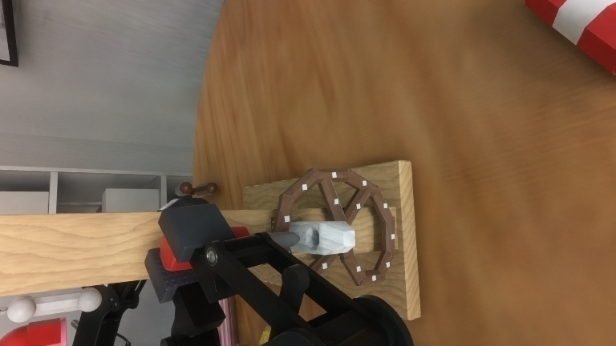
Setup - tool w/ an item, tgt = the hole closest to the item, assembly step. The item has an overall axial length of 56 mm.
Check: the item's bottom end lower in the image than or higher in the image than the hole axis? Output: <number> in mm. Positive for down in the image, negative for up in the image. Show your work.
Leading end at (298, 238), hole at (312, 238)
Gap along the axis ≈ 3.0 mm
Pushed straight in, it lands at (304, 237)
Its miss has a component of 0.9 px up in the image
Scale that way ≈ 2.38 px/mm
Offset = 0.9 / 2.38 = 0.4 mm
Answer: -0.4
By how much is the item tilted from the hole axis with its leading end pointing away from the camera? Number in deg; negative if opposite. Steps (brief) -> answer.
Leading end at (298, 238)
50 mm back along its center line: (183, 248)
If it were straight, that would be at (179, 247)
The difference has a component of 3.8 px toward the camera
At about 0.88 px/mm, that's 3.8 / 0.88 = 4.3 mm
Its back end leans asin(4.3 / 50) = 5° that way, so its leading end points away from the camera
Answer: +5
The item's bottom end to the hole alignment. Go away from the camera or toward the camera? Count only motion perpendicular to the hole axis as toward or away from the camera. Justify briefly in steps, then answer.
Leading end at (298, 238), hole at (312, 238)
Gap along the axis ≈ 3.0 mm
Pushed straight in, it lands at (304, 237)
Its miss has a component of 8.0 px away from the camera
Scale that way ≈ 1.36 px/mm
Offset = 8.0 / 1.36 = 5.9 mm
Answer: toward
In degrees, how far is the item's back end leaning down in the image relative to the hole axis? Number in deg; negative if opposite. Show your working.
Leading end at (298, 238)
50 mm back along its center line: (183, 248)
If it were straight, that would be at (179, 247)
The difference has a component of 1.7 px down in the image
At about 2.96 px/mm, that's 1.7 / 2.96 = 0.6 mm
Its back end leans asin(0.6 / 50) = 1° that way, so its leading end points up in the image
Answer: +1
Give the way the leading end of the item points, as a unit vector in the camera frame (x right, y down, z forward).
[0.76, 0.04, 0.65]
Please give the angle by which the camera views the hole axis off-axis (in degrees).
54°
